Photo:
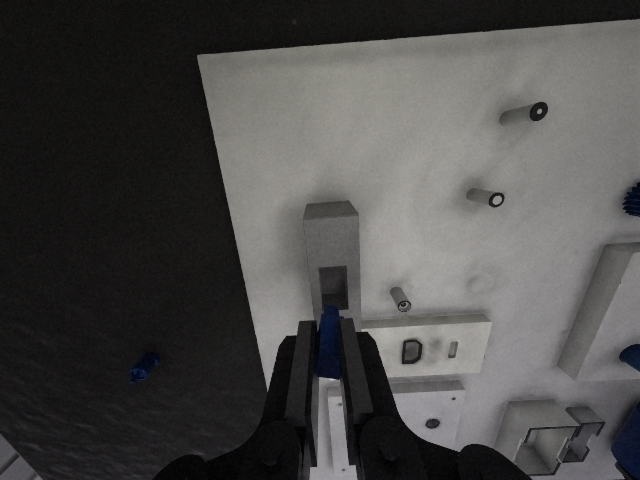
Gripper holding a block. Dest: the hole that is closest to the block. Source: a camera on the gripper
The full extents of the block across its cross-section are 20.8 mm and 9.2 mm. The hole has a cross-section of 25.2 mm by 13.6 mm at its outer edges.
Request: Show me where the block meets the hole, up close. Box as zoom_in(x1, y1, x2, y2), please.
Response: zoom_in(290, 230, 460, 400)
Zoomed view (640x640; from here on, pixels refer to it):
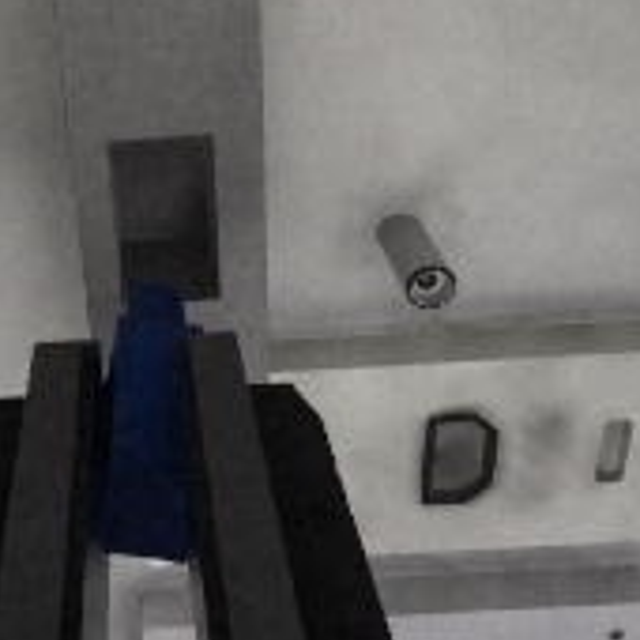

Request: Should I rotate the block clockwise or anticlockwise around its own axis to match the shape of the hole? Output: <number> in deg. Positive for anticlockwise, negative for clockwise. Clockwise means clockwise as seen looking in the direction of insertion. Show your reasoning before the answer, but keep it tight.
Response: Across its leading end, its midline runs from [116, 345] to [169, 352]
Matched to the hole, that would run from [116, 350] to [169, 347]
So it's rolled about 13° clockwise
Final answer: 13

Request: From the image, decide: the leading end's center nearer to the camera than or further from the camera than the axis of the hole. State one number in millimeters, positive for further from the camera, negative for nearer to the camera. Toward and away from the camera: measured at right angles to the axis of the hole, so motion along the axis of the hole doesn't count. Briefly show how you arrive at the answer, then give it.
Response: Leading end at [142, 348], hole at [165, 223]
Gap along the axis ≈ 12.4 mm
Pushed straight in, it lands at [139, 285]
Its miss has a component of 59.8 px further from the camera
Scale that way ≈ 6.36 px/mm
Offset = 59.8 / 6.36 = 9.4 mm
Final answer: 9.4

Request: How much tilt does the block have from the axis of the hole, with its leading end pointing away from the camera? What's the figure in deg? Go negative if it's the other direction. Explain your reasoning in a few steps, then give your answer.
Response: If it were straight, the block would be seen about 41° from end-on
It's seen about 34° from end-on
Its back end leans 41 - 34 = 7° nearer to the camera, so its leading end points further from the camera
Final answer: 7

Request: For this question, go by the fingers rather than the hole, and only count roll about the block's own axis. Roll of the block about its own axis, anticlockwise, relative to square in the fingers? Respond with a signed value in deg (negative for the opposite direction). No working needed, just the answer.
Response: -12

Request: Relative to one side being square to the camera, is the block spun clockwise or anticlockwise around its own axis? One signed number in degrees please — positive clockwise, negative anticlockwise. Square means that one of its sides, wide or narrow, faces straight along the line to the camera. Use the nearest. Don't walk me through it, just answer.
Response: 11

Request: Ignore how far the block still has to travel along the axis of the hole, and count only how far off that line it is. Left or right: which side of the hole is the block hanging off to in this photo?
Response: left

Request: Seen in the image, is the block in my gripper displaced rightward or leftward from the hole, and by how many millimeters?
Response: Leftward, 4.2 mm

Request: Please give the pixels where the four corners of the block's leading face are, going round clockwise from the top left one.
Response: [127, 278], [181, 286], [157, 416], [105, 409]

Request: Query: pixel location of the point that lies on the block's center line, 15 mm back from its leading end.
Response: [146, 435]

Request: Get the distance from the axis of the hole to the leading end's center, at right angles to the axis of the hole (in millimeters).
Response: 10.3 mm
